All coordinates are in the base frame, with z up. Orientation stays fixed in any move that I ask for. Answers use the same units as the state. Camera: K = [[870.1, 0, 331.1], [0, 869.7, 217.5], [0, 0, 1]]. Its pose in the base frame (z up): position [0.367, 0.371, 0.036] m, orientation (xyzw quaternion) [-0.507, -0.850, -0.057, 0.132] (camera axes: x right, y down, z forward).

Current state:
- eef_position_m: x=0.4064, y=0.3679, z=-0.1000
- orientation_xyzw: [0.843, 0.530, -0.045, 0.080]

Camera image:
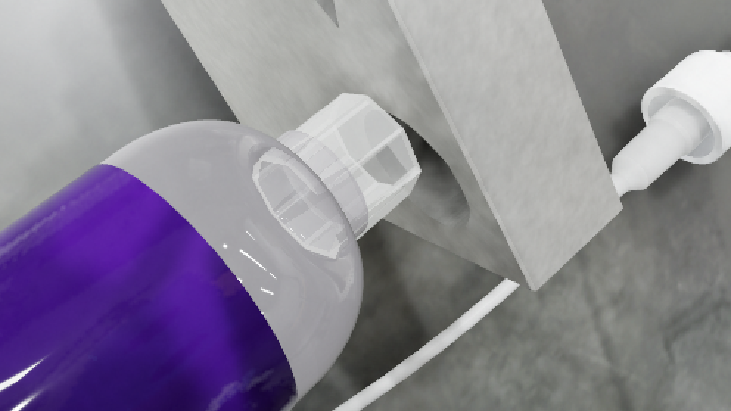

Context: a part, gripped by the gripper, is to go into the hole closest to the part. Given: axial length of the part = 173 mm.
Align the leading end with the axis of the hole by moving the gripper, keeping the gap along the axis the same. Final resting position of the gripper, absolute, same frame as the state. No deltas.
x=0.4096, y=0.3756, z=-0.0993
